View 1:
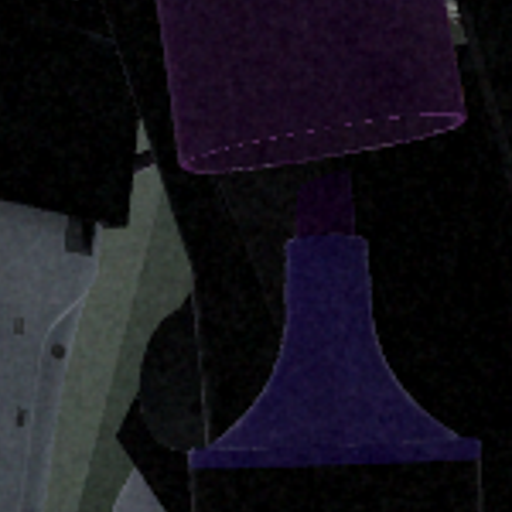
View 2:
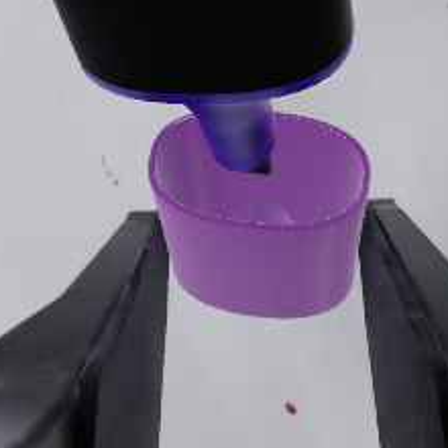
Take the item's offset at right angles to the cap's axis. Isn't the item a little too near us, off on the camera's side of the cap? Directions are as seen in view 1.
No

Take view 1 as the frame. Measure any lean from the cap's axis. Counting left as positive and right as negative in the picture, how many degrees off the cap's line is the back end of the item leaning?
7°

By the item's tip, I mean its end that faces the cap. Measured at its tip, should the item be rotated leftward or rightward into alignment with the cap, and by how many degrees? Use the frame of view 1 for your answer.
Leftward, 7°
